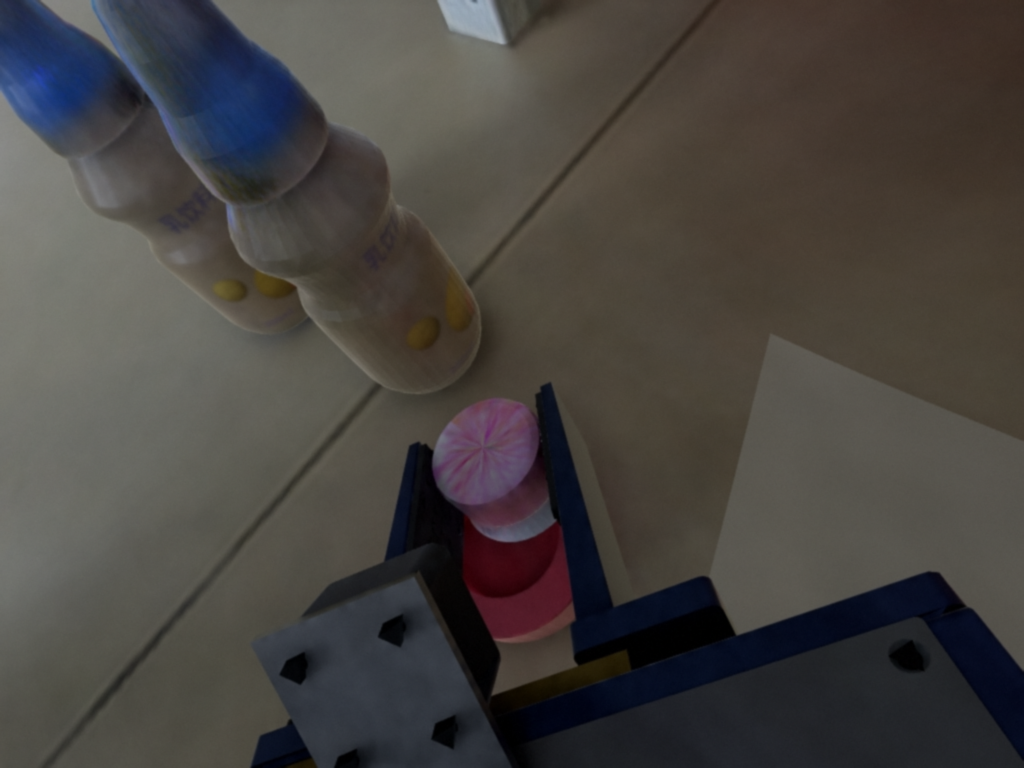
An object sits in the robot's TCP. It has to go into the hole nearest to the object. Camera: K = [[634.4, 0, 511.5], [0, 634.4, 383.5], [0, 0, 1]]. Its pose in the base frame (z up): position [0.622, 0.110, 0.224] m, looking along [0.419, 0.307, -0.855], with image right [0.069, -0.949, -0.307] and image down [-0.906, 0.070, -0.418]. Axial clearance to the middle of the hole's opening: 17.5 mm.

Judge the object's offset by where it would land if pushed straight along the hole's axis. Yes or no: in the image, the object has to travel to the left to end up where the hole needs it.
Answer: Yes
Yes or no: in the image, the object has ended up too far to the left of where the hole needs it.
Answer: No
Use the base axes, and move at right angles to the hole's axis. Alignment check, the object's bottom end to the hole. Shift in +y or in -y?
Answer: +y
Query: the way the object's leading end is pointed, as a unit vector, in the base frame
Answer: [-0.14, -0.12, -0.98]
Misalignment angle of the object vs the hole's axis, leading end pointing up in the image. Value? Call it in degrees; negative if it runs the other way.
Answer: -8
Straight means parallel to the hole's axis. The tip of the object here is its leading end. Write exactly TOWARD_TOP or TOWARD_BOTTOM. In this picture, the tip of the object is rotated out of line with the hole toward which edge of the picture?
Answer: TOWARD_BOTTOM
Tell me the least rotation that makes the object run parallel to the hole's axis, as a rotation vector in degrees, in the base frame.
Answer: [7, -8, 0]
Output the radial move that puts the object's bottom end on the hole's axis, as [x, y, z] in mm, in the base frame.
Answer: [-12.4, 11.2, 0.0]
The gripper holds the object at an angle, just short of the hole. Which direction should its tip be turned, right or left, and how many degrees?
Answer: Left, 6 degrees
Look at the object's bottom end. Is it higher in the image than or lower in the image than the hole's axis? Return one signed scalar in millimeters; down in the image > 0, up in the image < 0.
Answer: -11.6
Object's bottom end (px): (518, 483)
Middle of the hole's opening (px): (499, 533)
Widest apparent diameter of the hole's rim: 125 px
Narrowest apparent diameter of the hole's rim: 113 px
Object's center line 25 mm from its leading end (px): (483, 447)
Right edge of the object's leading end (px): (575, 474)
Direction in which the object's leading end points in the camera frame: [0.41, 0.53, 0.75]
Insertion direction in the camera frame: [0.31, 0.42, 0.85]
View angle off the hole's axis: 23 degrees
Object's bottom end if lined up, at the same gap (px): (481, 521)
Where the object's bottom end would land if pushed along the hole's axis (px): (533, 497)
